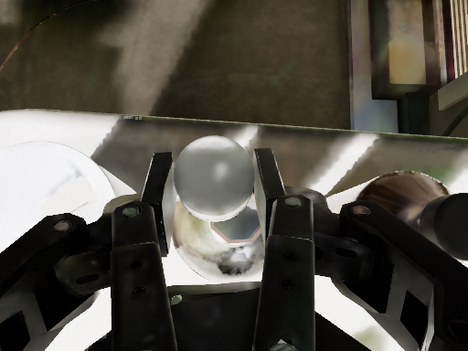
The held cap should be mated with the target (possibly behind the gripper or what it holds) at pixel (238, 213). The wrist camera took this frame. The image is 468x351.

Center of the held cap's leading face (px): (215, 183)
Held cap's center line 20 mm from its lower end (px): (215, 175)
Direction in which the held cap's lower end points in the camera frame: [-0.04, 0.16, 0.99]
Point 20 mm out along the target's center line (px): (242, 210)
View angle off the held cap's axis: 8°

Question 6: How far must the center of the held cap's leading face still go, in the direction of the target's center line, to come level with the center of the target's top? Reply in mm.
Hard to tell from nearly end-on: about 0 to 16 mm. A side view would settle it.
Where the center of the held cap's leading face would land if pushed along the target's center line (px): (215, 185)

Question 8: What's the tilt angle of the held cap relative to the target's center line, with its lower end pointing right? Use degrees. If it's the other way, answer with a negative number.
+1

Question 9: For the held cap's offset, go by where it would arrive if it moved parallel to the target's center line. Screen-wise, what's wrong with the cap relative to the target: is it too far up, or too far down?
It's too far up on the screen.

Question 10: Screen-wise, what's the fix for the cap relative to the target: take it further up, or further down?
Take it further down on the screen.
